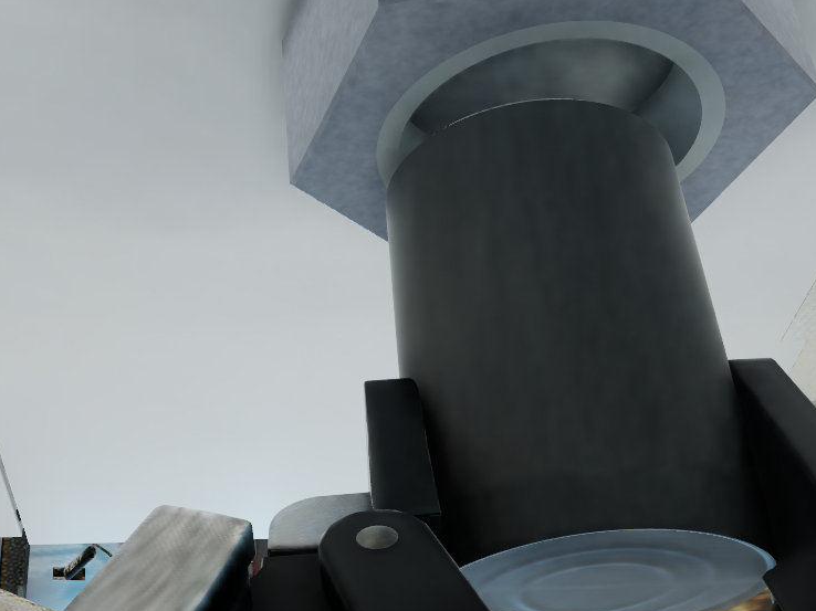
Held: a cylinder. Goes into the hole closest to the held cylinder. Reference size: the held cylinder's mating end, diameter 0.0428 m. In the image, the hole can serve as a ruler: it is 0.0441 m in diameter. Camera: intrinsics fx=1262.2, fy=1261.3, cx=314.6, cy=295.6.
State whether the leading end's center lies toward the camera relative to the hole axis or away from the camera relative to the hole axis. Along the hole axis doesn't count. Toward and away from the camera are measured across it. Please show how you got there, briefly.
Leading end at (526, 187), hole at (548, 142)
Gap along the axis ≈ 4.0 mm
Pushed straight in, it lands at (523, 165)
Its miss has a component of 18.1 px away from the camera
Scale that way ≈ 3.96 px/mm
Offset = 18.1 / 3.96 = 4.6 mm
=> away
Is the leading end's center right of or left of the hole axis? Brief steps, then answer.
Leading end at (526, 187), hole at (548, 142)
Gap along the axis ≈ 4.0 mm
Pushed straight in, it lands at (523, 165)
Its miss has a component of 28.9 px left
Scale that way ≈ 6.85 px/mm
Offset = 28.9 / 6.85 = 4.2 mm
=> left
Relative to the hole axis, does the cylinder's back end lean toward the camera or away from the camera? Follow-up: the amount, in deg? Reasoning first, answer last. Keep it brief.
Leading end at (526, 187)
50 mm back along its center line: (581, 501)
If it were straight, that would be at (582, 502)
The difference has a component of 1.0 px toward the camera
At about 2.78 px/mm, that's 1.0 / 2.78 = 0.4 mm
Its back end leans asin(0.4 / 50) = 0° that way
=> 0°
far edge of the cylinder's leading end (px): (541, 260)
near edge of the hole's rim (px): (531, 43)
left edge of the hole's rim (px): (400, 171)
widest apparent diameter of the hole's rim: 307 px
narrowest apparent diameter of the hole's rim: 181 px
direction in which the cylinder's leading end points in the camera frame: [-0.05, -0.85, 0.52]
